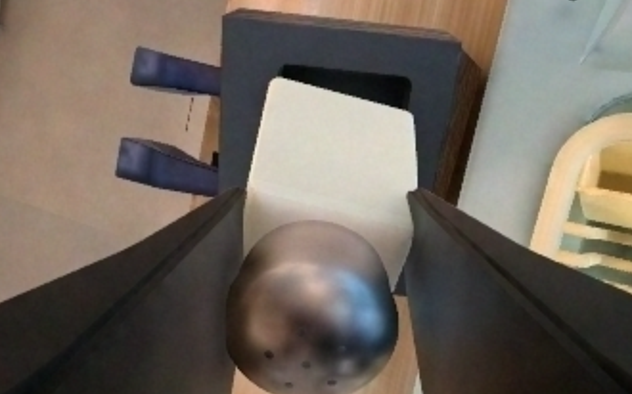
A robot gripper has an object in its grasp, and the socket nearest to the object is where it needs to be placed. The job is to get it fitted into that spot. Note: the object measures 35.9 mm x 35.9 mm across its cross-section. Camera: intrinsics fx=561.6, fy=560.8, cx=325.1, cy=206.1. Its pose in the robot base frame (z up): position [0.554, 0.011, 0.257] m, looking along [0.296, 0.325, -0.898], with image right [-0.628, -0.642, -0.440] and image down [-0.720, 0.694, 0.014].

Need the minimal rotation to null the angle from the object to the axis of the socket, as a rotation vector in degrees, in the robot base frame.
[1, 1, 1]
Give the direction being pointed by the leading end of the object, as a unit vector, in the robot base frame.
[0.56, -0.03, -0.83]
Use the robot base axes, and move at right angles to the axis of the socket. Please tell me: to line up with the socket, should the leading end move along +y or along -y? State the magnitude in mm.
+y, 0.8 mm
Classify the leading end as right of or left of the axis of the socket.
left
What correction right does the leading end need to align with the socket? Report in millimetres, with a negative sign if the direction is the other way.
3.2
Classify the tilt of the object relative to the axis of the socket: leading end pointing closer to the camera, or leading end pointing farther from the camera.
closer
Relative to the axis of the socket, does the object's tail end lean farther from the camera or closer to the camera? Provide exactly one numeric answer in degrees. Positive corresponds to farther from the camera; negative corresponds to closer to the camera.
2
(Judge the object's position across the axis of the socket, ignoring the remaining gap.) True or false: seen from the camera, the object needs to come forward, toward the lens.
False
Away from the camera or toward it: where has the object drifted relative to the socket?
Toward it
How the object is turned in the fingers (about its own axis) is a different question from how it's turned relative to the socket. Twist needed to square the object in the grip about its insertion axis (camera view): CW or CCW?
CCW
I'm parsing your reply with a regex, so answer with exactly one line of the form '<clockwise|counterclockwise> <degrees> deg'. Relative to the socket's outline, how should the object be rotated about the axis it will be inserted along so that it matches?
counterclockwise 9 deg
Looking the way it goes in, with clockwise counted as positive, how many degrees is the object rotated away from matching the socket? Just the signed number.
+9
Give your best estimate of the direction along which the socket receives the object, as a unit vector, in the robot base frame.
[0.54, 0.00, -0.84]
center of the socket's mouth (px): [338, 135]
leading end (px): [325, 159]
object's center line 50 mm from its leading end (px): [315, 262]
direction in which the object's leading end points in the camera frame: [0.04, -0.43, 0.90]
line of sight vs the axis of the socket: 16 degrees
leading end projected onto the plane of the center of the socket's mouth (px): [328, 124]
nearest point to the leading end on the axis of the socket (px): [337, 173]
